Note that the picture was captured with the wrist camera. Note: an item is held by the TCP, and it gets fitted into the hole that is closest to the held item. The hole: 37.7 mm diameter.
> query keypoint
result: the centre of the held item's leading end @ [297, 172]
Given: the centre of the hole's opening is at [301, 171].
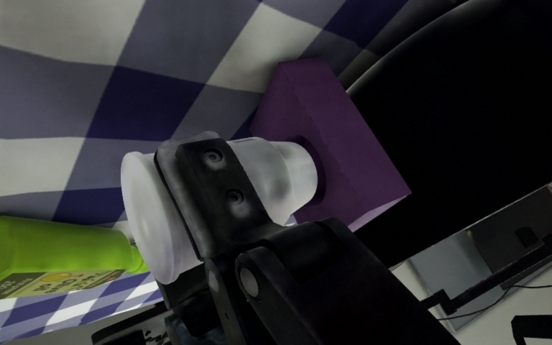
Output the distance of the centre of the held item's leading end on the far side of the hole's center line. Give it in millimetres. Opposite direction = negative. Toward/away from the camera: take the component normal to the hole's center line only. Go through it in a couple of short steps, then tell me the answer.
Leading end at [297, 172], hole at [301, 171]
Gap along the axis ≈ 8.6 mm
Pushed straight in, it lands at [312, 167]
Its miss has a component of 11.7 px nearer to the camera
Scale that way ≈ 1.15 px/mm
Offset = 11.7 / 1.15 = 10.2 mm
Answer: -10.2

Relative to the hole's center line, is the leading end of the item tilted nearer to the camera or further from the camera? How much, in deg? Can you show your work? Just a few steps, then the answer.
If it were straight, the item would be seen about 58° from end-on
It's seen about 50° from end-on
Its back end leans 58 - 50 = 8° nearer to the camera, so its leading end points further from the camera
Answer: 8° further

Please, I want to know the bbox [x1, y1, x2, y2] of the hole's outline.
[280, 134, 326, 208]

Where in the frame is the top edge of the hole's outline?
[290, 135]

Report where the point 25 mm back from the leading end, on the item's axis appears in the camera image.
[253, 185]

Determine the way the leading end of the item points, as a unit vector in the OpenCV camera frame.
[0.77, -0.23, 0.60]

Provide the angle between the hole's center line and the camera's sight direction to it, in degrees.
57

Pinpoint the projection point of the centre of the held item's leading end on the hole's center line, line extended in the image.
[287, 176]

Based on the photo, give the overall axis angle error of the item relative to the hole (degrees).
8
